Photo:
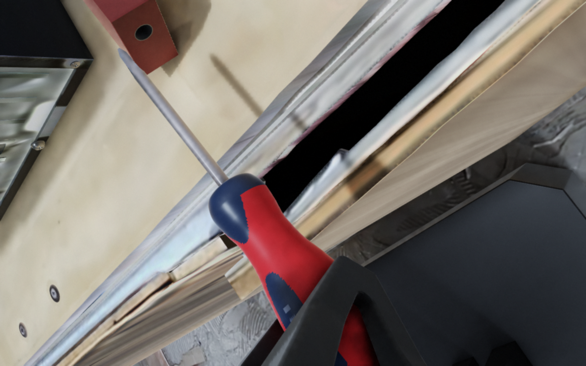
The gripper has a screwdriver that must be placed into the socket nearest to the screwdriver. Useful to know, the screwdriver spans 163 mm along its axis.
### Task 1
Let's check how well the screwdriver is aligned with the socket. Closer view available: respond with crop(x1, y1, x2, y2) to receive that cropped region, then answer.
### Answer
crop(30, 0, 190, 160)
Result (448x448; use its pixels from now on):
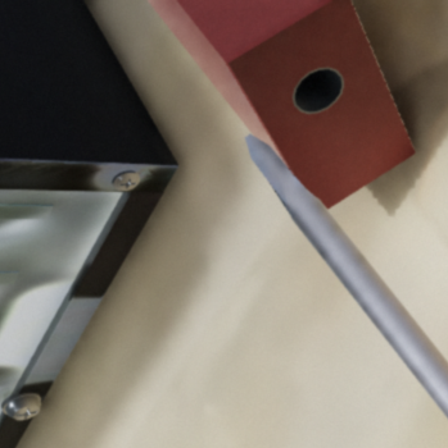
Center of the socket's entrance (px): (318, 90)
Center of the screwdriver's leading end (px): (248, 136)
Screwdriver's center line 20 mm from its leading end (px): (326, 235)
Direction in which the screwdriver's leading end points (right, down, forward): [-0.62, -0.74, 0.25]
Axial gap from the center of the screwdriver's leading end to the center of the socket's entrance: 9.6 mm
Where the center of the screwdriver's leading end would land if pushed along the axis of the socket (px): (213, 91)

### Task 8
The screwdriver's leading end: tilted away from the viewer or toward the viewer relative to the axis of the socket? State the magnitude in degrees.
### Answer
Toward, 1°

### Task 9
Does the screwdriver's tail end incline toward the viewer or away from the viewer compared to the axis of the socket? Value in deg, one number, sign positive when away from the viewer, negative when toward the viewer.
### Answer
1

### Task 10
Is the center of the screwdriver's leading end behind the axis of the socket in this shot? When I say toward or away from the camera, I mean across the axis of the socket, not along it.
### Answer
No
